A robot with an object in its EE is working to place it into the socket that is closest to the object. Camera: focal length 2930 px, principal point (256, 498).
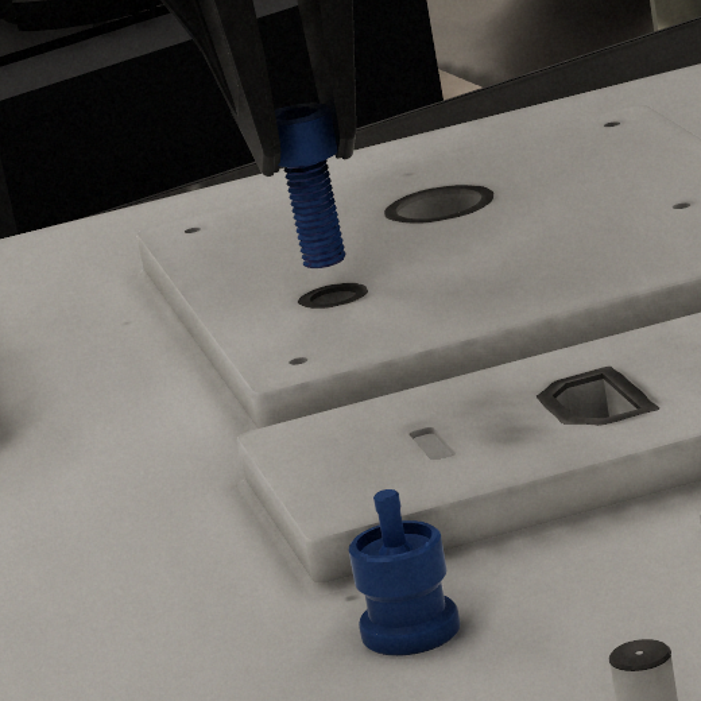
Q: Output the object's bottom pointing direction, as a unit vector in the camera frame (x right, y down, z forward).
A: [0.17, 0.90, 0.40]

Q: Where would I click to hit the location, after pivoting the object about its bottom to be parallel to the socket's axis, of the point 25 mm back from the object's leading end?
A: (300, 131)

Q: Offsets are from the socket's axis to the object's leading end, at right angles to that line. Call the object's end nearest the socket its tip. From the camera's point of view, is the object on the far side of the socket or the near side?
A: The far side

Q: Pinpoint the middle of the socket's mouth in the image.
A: (333, 295)

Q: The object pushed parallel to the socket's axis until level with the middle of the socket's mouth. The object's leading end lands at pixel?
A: (330, 293)

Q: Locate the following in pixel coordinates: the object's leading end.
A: (324, 261)

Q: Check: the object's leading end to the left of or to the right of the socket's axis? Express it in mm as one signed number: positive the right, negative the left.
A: 0

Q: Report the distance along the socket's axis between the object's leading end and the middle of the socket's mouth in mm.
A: 6 mm

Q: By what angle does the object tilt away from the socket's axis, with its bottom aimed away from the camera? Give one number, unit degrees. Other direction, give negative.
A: +1
